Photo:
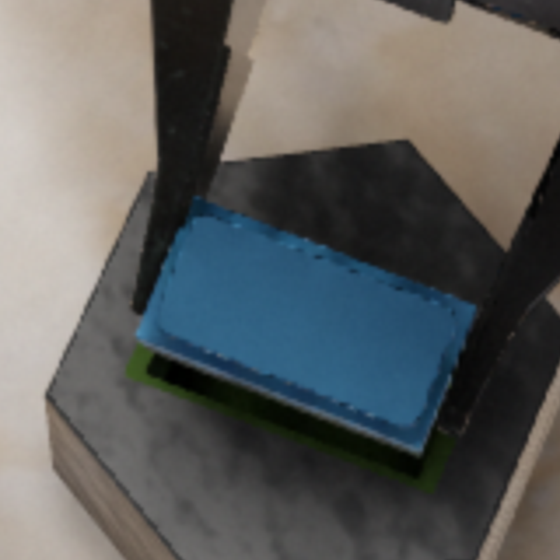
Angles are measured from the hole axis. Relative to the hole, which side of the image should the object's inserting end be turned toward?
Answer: Left
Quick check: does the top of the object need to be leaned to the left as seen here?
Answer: No.
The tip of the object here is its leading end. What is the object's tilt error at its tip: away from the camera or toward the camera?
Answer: The tip is off by 18° away from the camera.
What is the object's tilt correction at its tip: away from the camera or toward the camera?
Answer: The tip needs 18° toward the camera.
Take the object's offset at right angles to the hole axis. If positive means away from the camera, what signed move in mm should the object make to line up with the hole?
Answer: -2 mm
